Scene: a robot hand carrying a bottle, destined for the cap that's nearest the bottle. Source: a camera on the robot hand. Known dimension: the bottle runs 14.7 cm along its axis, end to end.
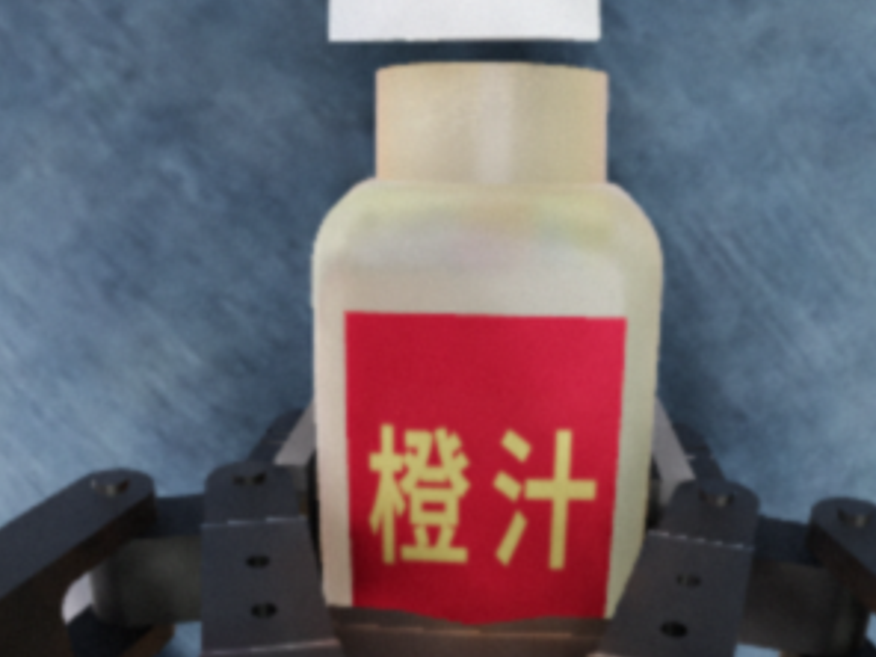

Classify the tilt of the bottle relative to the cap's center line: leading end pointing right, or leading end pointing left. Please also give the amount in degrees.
right, 1 degree
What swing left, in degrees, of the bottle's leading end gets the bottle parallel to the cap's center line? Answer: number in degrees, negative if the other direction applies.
1
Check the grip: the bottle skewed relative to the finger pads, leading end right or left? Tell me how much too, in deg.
left, 1 degree
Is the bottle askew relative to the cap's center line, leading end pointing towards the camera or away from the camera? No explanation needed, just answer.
away
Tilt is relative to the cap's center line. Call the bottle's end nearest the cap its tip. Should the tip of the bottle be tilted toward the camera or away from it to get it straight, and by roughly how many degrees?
Toward the camera, 7°
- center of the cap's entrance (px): (464, 38)
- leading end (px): (492, 73)
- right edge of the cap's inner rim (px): (585, 39)
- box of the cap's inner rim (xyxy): [344, 37, 585, 41]
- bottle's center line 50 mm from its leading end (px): (486, 392)
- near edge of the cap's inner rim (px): (462, 37)
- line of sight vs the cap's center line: 90 degrees
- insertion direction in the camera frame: [-0.01, -0.95, -0.30]
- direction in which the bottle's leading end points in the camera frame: [0.01, -0.98, -0.18]
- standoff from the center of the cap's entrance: 5 mm
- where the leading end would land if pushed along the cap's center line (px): (492, 38)
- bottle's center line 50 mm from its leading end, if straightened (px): (492, 380)
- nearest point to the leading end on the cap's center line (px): (464, 74)
